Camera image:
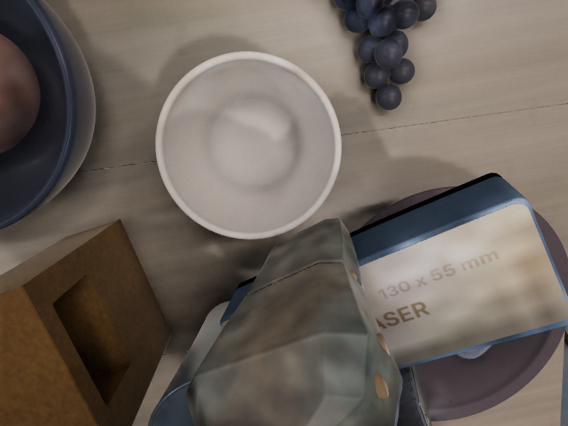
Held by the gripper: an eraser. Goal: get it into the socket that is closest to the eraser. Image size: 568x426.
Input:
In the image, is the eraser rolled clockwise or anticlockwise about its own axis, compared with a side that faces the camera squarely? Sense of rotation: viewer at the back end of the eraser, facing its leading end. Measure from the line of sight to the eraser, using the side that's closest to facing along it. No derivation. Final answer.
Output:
anticlockwise
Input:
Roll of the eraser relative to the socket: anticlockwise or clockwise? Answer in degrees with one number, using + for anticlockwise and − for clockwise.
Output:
3
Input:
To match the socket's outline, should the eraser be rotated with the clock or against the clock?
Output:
with
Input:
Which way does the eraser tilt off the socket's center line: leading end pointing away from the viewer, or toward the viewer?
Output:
away
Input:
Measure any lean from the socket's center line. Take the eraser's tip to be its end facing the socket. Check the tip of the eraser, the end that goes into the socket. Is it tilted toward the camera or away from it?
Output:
Away from it
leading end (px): (255, 343)
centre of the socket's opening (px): (96, 337)
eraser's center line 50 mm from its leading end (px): (345, 311)
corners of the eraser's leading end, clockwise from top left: (236, 285), (287, 358), (276, 404), (216, 323)
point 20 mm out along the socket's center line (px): (132, 325)
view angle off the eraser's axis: 58°
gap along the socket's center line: 78.8 mm
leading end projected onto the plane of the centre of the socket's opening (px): (109, 389)
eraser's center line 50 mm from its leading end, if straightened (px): (350, 312)
